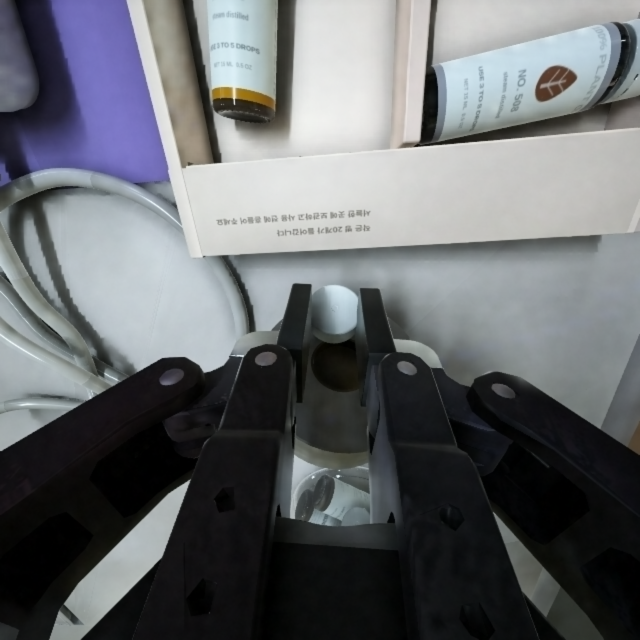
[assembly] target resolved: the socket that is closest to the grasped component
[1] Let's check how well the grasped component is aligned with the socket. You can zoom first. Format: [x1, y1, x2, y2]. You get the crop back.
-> [250, 280, 410, 440]
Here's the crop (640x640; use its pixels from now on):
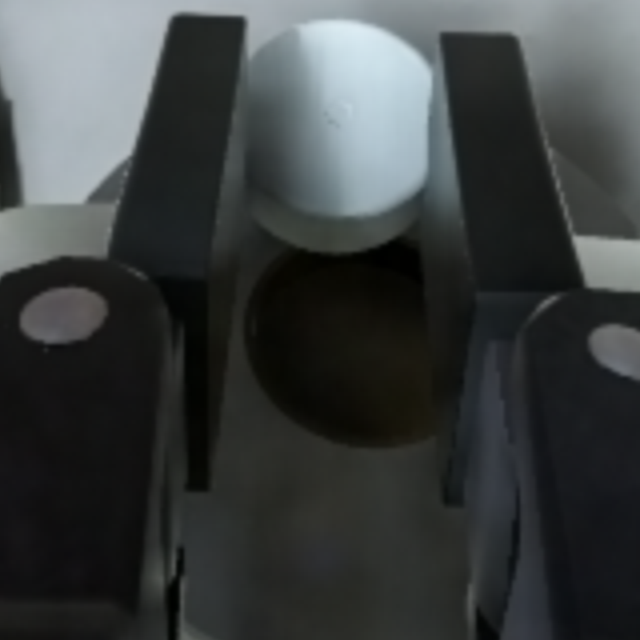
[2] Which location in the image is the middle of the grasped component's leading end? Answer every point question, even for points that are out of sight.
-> (334, 154)
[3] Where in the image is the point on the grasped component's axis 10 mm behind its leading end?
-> (339, 112)
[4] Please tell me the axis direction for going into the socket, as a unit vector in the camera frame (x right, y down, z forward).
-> [-0.05, 0.61, 0.79]
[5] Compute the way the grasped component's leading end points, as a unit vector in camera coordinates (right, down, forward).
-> [0.00, 0.39, 0.92]
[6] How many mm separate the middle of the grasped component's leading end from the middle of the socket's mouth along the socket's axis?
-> 14.5 mm
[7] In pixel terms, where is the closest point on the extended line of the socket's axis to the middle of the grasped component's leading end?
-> (384, 258)
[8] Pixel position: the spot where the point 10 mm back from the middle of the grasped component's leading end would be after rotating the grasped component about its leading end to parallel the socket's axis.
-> (344, 91)
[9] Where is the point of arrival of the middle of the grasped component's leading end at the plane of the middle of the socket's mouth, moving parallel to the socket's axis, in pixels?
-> (322, 232)
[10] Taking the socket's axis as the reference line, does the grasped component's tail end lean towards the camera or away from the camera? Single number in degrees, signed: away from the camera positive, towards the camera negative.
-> -15
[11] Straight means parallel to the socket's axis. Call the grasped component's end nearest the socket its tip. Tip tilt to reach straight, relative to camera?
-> 15° toward the camera.
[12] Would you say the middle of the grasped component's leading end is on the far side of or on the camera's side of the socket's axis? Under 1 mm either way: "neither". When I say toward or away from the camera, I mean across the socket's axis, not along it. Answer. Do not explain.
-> far side
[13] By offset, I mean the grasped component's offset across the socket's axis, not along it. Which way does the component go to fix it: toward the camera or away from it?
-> Toward the camera, 11.5 mm.
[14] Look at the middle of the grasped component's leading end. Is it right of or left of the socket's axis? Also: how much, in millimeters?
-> 6.9 mm left
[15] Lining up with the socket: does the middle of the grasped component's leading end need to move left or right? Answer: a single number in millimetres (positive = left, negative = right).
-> -6.9
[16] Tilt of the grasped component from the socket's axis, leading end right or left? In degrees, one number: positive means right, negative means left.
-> 0
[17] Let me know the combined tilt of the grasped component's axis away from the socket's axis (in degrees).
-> 15
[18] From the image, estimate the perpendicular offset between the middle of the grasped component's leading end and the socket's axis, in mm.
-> 13.4
